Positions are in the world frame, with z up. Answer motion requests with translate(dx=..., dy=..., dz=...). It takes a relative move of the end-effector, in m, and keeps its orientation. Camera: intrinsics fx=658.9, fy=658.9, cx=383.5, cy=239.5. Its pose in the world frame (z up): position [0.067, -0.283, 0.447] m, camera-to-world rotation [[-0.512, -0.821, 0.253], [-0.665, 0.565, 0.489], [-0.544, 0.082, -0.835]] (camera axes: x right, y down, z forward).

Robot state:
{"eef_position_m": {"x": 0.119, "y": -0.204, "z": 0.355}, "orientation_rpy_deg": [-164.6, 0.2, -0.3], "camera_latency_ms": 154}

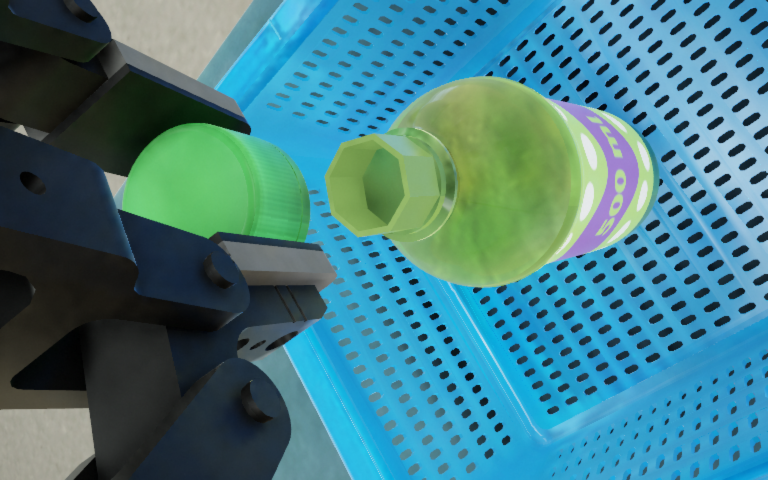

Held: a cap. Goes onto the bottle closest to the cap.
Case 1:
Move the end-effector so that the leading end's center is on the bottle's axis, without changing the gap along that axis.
translate(dx=0.001, dy=-0.007, dz=0.000)
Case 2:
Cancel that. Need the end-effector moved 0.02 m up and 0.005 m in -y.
translate(dx=0.000, dy=-0.005, dz=0.020)
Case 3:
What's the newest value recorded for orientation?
[-164.6, 0.2, -0.3]
